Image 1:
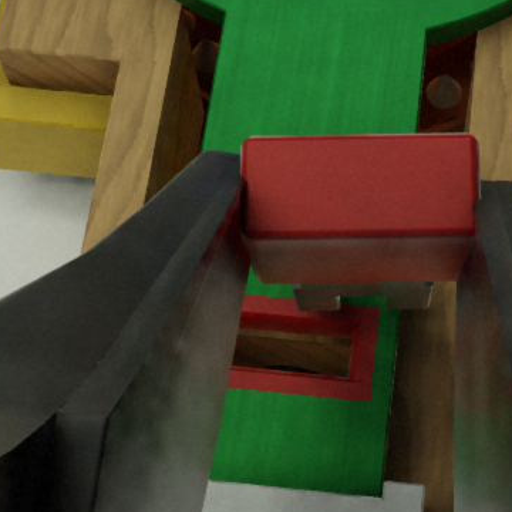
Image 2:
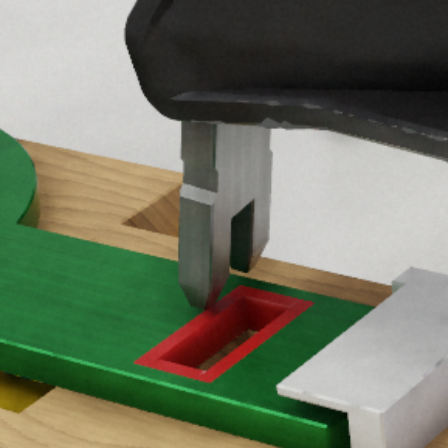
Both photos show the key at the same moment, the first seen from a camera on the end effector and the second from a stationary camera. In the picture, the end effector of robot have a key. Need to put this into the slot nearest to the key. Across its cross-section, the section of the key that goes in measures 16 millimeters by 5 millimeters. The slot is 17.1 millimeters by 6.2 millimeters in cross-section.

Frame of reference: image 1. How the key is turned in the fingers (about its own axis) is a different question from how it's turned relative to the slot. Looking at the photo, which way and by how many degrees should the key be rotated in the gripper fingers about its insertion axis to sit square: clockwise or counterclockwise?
clockwise, 7°

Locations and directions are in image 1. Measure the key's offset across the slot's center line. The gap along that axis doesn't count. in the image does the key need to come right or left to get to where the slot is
left

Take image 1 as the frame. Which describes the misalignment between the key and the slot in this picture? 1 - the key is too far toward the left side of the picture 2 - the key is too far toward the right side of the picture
2

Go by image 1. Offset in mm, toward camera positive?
-5 mm

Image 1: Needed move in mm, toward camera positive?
5 mm

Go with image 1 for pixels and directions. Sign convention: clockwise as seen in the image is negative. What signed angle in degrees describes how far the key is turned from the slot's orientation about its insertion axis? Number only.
7

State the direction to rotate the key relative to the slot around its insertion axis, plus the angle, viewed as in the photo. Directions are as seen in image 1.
clockwise, 7°

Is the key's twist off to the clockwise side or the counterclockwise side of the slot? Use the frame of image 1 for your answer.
counterclockwise

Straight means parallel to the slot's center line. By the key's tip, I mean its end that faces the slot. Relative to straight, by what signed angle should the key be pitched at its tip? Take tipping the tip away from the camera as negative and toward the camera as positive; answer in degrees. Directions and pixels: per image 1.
+9°

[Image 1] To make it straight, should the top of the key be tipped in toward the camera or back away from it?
It should be tipped 9 degrees back away from the camera.

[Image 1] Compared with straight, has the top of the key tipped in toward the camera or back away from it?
It has tipped 9 degrees in toward the camera.
